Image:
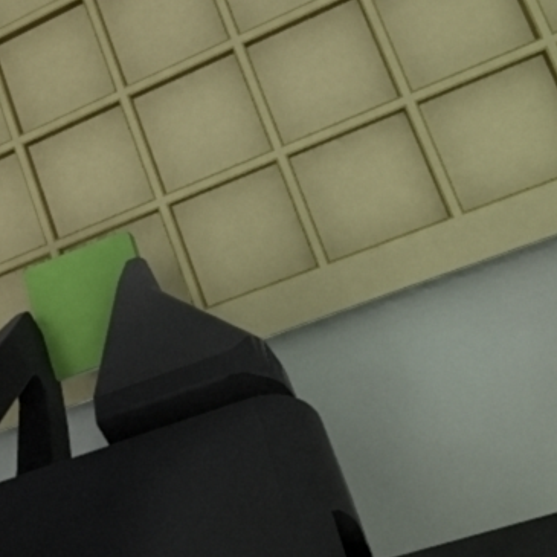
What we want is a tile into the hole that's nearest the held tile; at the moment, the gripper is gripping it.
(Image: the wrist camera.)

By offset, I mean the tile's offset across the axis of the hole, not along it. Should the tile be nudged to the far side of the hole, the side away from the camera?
Yes
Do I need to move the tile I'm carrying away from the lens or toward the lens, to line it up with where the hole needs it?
I need to move it away from the lens.
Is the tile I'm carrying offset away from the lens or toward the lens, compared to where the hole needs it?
It's offset toward the lens.
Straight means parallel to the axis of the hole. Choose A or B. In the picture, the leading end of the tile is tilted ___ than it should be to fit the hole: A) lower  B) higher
A
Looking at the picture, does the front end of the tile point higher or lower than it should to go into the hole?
lower
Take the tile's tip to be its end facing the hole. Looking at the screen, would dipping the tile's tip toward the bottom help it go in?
No
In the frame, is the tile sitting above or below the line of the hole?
Below
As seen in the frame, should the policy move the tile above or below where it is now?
Above
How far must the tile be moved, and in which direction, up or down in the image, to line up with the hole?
7.2 mm up
